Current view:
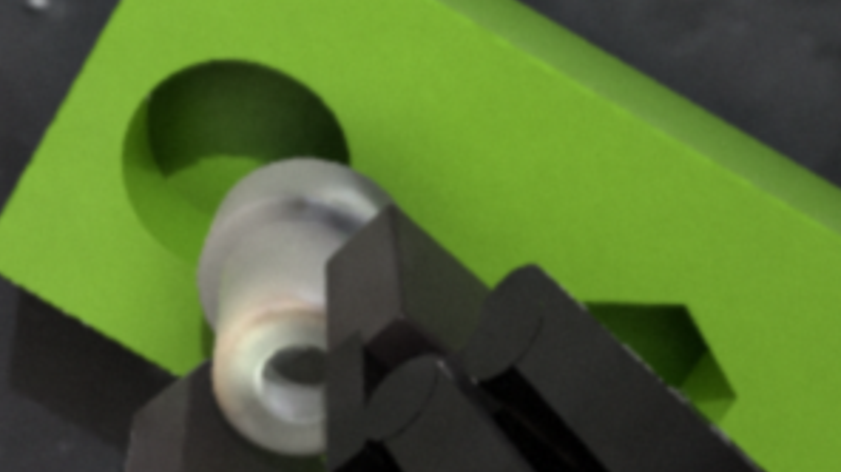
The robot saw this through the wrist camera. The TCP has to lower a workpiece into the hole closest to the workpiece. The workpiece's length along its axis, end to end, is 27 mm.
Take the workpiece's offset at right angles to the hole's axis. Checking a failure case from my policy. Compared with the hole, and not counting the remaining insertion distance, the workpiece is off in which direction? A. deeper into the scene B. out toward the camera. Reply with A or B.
A
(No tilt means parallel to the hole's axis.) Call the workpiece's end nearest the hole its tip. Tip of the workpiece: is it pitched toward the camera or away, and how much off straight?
Toward, 8°
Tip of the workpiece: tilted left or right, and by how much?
Right by 2°
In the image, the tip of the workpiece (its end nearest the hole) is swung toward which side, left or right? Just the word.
right
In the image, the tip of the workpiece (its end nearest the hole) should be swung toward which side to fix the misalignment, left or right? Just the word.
left
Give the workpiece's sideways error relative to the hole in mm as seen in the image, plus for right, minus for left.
+9.7 mm
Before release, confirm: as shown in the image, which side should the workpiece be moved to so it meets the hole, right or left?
Left
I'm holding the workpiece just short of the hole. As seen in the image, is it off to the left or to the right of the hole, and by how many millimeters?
To the right, 9.7 mm
